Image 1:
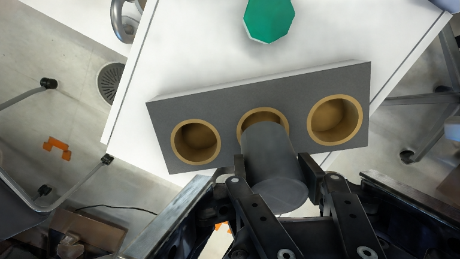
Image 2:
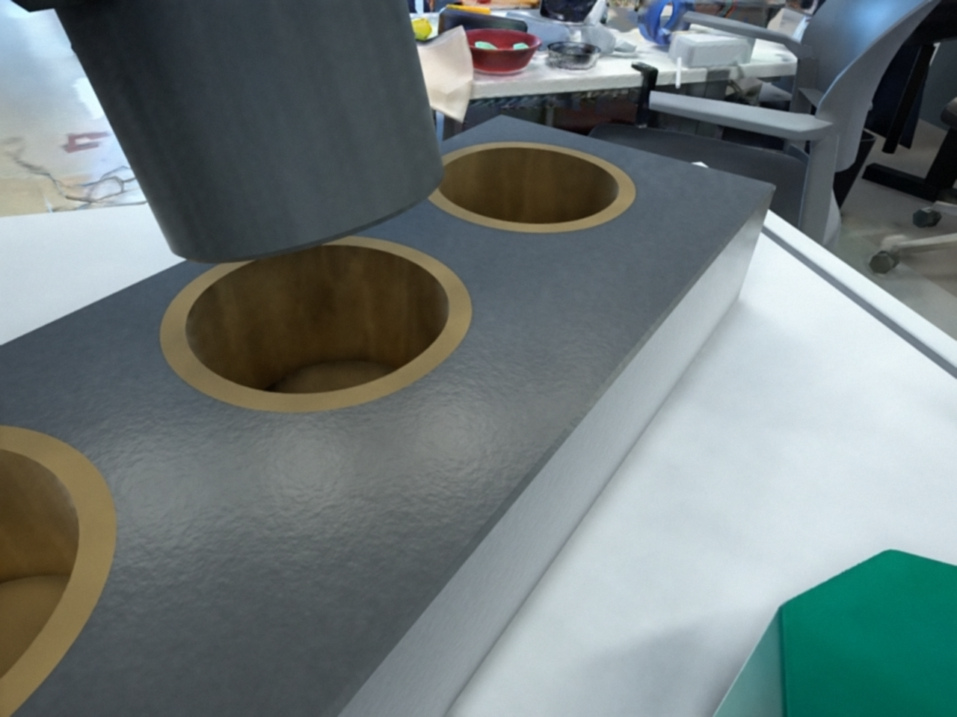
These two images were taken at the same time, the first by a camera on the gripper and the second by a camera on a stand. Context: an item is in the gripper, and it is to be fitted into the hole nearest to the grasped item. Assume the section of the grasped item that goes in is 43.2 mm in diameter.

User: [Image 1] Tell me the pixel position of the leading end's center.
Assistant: (263,139)
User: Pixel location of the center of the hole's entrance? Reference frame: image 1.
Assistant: (262,132)
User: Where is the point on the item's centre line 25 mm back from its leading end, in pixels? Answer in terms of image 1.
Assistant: (268,159)
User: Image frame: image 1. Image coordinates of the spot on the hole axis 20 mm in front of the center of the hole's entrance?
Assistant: (264,140)
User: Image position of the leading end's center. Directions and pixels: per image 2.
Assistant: (312,209)
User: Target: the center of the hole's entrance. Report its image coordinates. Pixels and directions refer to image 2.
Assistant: (320,307)
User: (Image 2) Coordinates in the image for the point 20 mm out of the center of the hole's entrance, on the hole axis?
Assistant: (304,199)
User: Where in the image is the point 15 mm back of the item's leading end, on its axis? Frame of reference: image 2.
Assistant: (278,109)
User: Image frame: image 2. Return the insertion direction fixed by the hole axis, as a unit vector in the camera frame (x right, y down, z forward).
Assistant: [-0.03, 0.78, 0.62]
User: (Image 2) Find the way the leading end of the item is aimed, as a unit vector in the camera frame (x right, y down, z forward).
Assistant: [0.21, 0.85, 0.49]
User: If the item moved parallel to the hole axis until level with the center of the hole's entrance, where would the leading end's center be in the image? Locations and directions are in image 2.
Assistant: (326,306)
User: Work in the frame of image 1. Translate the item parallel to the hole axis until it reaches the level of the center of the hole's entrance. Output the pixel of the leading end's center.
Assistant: (261,132)
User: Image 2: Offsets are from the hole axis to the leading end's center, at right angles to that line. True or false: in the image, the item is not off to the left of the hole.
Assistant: True
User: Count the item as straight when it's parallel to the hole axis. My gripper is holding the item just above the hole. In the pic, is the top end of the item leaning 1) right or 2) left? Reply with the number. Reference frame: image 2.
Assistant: 2
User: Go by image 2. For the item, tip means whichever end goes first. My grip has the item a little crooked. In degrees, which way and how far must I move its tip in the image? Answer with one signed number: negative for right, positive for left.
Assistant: 11°
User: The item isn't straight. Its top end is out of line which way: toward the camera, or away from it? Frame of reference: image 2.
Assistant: away
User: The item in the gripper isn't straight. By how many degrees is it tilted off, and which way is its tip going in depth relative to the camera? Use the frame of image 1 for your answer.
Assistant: 16°, tip toward the camera
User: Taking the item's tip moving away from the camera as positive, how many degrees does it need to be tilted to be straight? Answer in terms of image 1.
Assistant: 16°
